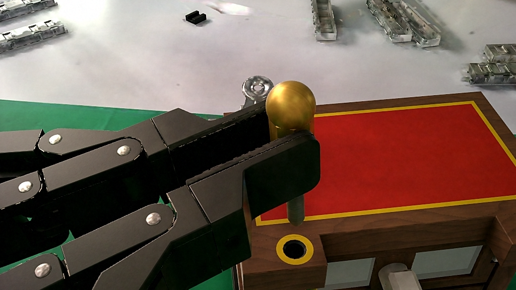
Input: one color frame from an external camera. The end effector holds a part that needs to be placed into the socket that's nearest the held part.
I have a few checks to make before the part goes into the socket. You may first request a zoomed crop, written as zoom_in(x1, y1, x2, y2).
zoom_in(230, 190, 330, 290)
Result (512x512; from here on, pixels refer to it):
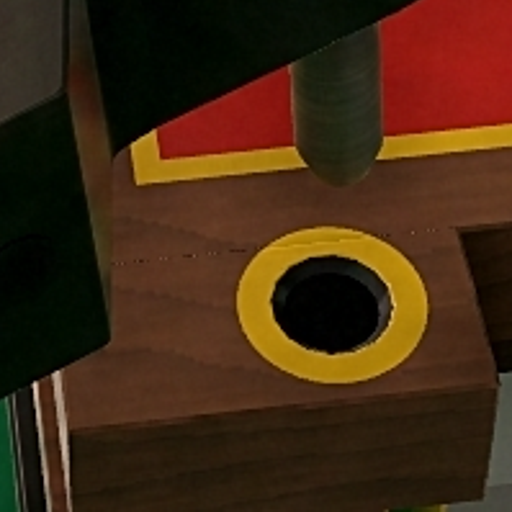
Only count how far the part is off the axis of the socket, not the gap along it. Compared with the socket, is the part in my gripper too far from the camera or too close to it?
It's too far from the camera.
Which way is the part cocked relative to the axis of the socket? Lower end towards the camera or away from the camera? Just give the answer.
Away
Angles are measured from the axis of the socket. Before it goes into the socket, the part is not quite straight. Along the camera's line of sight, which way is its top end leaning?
Toward the camera
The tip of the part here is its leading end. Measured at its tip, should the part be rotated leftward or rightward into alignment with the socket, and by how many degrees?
Leftward, 3.9°
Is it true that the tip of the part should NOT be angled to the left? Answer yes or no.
no
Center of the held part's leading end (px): [339, 164]
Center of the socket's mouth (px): [332, 303]
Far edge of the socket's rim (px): [334, 260]
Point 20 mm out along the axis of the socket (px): [344, 110]
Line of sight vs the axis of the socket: 36.9°
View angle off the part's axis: 36.9°
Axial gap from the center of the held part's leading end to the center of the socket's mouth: 7.4 mm
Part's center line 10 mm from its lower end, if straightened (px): [346, 66]
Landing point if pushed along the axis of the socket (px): [335, 232]
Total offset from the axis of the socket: 6.0 mm
